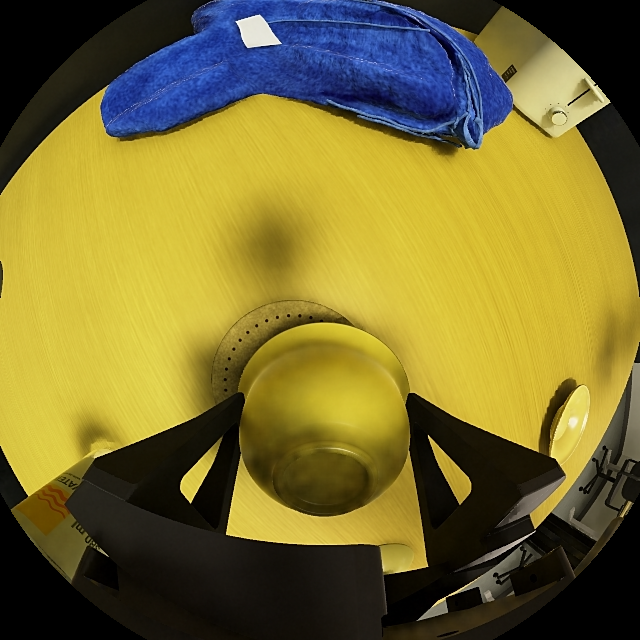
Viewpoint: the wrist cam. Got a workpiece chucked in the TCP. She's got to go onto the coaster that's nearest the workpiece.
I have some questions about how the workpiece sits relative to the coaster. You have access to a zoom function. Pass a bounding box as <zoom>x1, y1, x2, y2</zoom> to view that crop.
<zoom>120, 180, 440, 500</zoom>
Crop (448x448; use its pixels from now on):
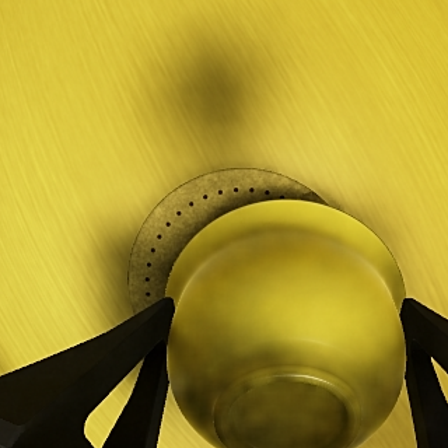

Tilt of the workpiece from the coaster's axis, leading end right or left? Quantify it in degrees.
9° right

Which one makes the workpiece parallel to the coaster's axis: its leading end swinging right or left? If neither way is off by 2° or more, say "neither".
Left

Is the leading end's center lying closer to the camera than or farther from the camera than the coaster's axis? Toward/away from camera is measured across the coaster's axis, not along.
Farther

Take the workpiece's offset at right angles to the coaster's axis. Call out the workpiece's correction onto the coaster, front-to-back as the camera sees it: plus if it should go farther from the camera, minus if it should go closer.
-12.8 mm

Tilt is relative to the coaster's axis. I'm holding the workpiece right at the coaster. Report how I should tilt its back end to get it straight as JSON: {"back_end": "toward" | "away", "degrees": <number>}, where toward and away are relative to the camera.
{"back_end": "toward", "degrees": 5}

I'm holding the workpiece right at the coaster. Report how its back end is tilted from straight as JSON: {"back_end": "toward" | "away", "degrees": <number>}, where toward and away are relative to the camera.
{"back_end": "away", "degrees": 5}

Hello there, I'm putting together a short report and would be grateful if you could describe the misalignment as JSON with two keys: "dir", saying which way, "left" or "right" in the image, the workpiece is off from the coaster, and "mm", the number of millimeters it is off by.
{"dir": "right", "mm": 12.2}

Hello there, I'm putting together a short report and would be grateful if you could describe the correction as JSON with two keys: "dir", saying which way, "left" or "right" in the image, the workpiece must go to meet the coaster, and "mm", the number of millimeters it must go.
{"dir": "left", "mm": 12.2}

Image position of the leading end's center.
(285, 321)

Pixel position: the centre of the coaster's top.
(243, 288)

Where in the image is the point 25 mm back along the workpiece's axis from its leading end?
(285, 357)

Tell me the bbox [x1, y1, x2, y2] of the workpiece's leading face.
[165, 199, 405, 413]

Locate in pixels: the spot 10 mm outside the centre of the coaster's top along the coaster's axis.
(244, 295)

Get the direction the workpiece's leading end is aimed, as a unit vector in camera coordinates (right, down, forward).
[0.02, -0.10, 0.99]

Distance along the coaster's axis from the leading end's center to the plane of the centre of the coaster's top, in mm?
Hard to tell when looking along the axis: roughly 4 to 19 mm. A look from the side would help.

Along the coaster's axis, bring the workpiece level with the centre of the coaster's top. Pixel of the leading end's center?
(281, 310)

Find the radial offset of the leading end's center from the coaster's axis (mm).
17.7
